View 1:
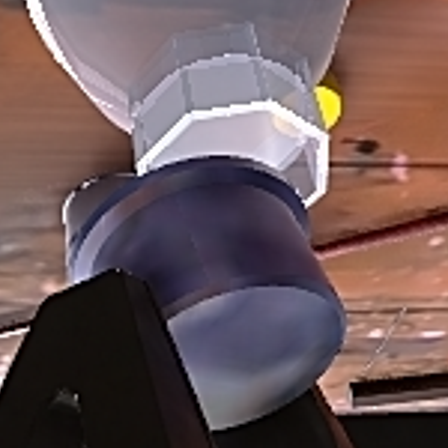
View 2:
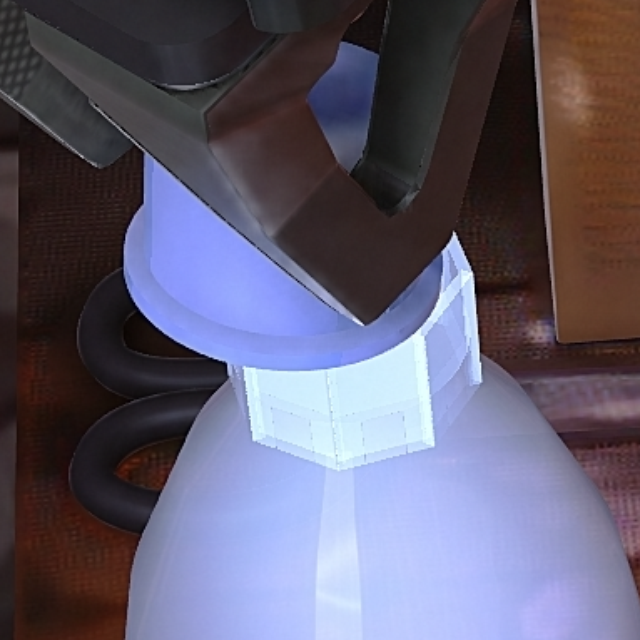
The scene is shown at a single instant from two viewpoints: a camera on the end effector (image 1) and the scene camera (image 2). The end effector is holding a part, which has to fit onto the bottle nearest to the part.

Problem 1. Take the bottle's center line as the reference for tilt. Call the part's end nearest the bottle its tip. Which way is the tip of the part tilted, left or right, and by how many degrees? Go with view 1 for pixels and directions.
Left, 9.4 degrees
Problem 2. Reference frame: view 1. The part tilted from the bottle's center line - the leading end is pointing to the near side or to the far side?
far side
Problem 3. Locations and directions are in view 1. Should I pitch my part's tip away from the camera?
No.
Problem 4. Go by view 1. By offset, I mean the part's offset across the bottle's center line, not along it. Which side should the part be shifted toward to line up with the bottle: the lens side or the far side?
the lens side
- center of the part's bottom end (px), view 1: [190, 251]
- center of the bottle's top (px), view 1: [234, 179]
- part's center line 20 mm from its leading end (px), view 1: [234, 365]
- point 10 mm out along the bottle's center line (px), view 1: [245, 233]
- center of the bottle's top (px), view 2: [343, 270]
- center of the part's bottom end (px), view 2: [282, 269]
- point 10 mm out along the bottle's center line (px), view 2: [335, 200]
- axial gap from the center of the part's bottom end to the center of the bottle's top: 7 mm
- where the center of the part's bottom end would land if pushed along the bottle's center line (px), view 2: [289, 319]
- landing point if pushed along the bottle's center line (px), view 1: [184, 213]
